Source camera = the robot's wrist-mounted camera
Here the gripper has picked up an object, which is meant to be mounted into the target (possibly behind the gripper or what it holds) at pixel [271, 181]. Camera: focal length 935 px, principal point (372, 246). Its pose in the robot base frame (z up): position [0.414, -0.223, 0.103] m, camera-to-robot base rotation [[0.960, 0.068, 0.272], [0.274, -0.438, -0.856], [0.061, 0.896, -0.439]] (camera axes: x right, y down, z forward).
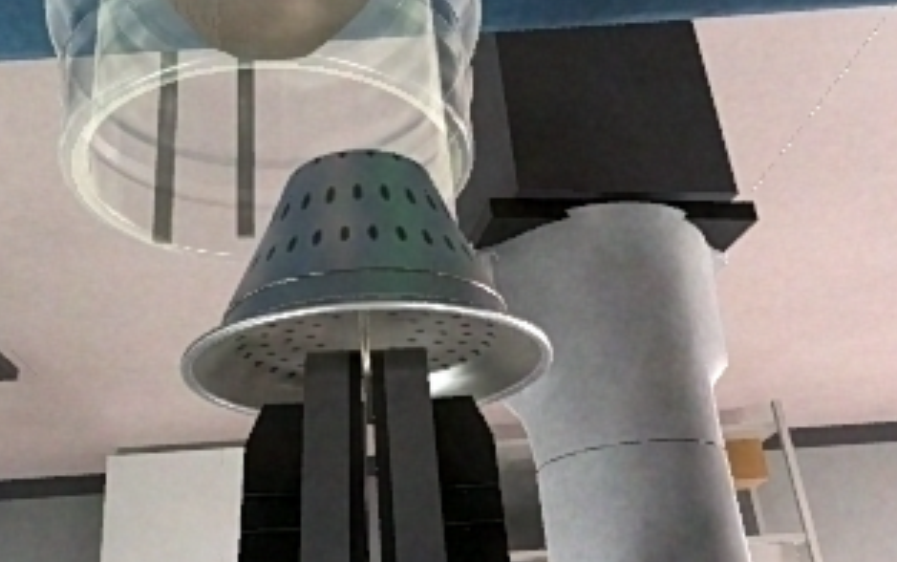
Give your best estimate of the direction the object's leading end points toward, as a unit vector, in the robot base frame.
[0.01, 0.01, -1.00]
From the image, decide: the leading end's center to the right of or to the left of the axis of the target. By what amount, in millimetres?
Right, 12.0 mm
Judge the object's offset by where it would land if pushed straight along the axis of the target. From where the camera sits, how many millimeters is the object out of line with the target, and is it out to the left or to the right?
12.0 mm, to the right
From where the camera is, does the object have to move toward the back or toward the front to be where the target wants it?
front
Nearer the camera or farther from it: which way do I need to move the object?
Nearer the camera.
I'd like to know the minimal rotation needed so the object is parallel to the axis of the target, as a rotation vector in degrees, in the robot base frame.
[0, 1, 0]
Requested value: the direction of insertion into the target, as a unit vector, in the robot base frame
[0.00, 0.00, -1.00]
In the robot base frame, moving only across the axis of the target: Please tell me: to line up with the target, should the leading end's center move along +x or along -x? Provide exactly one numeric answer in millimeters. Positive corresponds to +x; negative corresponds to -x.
-12.1
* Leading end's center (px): (359, 187)
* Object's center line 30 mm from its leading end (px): (368, 396)
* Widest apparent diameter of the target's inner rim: 367 px
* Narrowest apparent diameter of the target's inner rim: 186 px
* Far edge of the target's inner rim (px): (280, 258)
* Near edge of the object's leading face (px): (360, 146)
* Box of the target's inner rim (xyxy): [83, 72, 450, 258]
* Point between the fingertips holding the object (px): (370, 431)
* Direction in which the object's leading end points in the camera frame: [-0.05, -0.90, 0.44]
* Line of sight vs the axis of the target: 60°
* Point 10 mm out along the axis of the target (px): (272, 246)
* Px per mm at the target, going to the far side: 3.7
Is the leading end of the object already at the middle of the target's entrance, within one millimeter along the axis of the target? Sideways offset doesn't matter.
Yes
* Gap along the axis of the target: 0.4 mm
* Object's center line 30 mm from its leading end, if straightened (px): (372, 396)
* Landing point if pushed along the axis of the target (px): (358, 185)
